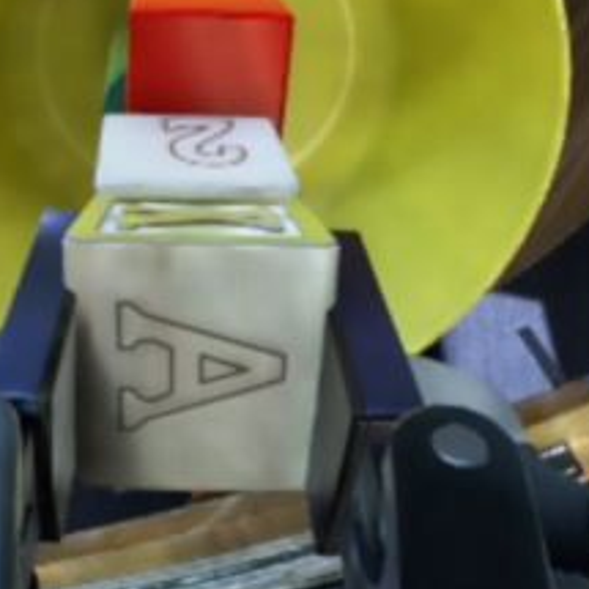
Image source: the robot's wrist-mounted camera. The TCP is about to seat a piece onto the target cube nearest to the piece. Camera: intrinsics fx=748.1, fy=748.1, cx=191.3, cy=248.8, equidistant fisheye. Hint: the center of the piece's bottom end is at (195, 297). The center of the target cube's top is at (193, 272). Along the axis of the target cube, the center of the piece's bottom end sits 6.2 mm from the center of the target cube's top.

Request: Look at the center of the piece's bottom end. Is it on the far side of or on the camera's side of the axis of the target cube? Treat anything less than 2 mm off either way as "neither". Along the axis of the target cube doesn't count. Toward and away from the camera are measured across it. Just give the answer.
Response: neither

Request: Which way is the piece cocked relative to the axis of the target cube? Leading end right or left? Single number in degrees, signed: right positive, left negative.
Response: +1

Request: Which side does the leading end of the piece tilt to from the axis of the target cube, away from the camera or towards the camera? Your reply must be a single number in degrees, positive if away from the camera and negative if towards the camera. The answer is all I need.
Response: +17

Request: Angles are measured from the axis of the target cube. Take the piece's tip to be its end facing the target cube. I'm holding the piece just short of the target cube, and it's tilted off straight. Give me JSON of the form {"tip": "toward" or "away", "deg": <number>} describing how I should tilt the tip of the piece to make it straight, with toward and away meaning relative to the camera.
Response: {"tip": "toward", "deg": 17}

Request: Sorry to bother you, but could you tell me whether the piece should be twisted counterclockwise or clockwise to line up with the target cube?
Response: Clockwise

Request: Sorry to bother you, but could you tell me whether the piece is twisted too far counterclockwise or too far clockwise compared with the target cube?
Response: Counterclockwise

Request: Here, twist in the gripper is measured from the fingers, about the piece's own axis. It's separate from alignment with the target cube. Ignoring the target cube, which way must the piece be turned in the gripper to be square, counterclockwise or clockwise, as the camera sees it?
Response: It must be turned clockwise in the gripper.

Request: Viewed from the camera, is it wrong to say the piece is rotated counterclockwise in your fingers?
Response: No
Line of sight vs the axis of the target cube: 33°
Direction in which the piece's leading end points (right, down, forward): [-0.01, -0.24, 0.97]
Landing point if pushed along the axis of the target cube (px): (193, 274)
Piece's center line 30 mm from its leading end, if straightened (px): (212, 444)
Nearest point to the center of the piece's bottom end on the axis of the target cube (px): (196, 295)
